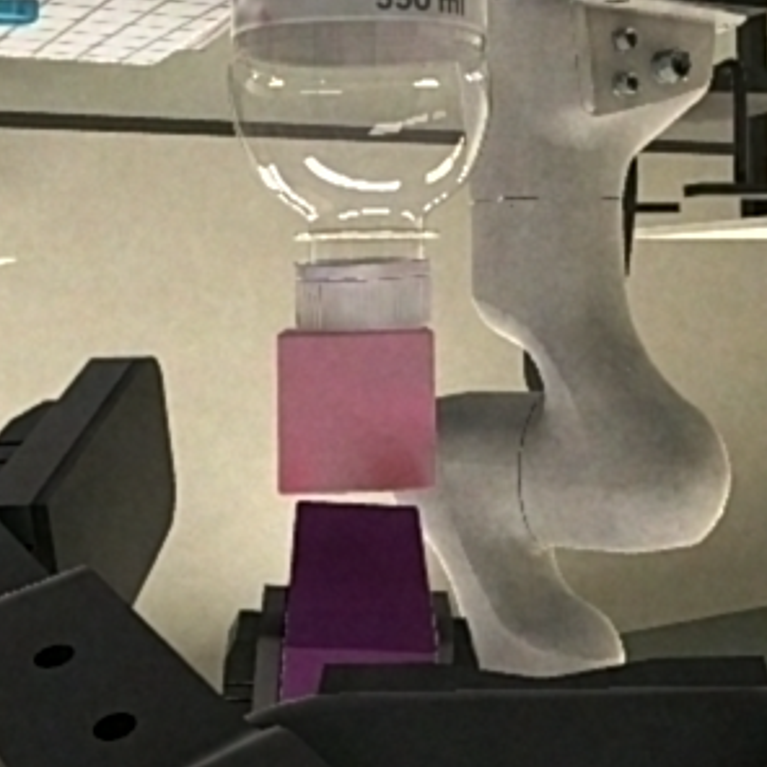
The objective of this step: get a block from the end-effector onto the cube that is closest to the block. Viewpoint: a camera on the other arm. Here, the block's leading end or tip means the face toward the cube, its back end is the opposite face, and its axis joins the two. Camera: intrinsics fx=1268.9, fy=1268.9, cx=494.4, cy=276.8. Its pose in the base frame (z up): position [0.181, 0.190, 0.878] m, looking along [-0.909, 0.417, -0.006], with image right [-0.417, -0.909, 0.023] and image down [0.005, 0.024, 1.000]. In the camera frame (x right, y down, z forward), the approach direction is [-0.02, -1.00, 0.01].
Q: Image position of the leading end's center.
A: [359, 567]
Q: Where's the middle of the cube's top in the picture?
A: [356, 481]
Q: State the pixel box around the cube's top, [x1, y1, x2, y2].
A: [275, 467, 437, 498]
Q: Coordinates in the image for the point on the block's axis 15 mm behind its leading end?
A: [354, 625]
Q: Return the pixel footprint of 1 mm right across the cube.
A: 4.5
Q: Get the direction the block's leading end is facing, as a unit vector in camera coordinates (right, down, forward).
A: [0.11, -0.95, -0.30]
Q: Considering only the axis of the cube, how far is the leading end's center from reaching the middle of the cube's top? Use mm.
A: 19 mm
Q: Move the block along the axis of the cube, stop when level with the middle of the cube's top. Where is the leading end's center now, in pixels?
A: [357, 482]
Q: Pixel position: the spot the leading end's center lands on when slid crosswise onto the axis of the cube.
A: [358, 567]
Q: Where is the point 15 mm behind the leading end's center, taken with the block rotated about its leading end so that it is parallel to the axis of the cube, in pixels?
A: [361, 634]
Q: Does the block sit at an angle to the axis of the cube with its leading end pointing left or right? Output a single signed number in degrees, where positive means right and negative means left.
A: 6
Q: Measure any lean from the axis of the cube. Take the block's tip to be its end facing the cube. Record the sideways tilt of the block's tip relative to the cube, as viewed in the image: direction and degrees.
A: Right, 6°
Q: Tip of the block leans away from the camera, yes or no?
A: No
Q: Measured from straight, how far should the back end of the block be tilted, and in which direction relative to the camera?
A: 18°, toward the camera
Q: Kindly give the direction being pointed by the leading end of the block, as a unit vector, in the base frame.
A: [0.22, -0.25, -0.94]
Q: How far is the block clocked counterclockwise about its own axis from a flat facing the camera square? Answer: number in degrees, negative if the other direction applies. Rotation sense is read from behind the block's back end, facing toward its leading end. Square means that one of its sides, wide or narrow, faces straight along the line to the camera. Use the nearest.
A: -4
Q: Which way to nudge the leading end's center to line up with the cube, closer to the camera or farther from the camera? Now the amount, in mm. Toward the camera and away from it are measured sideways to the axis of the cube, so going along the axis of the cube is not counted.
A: Unclear from this view: probably between 11 mm closer and 5 mm farther. I'd look again from closer, or from another side.
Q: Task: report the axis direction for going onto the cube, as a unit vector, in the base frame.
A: [0.00, 0.00, -1.00]
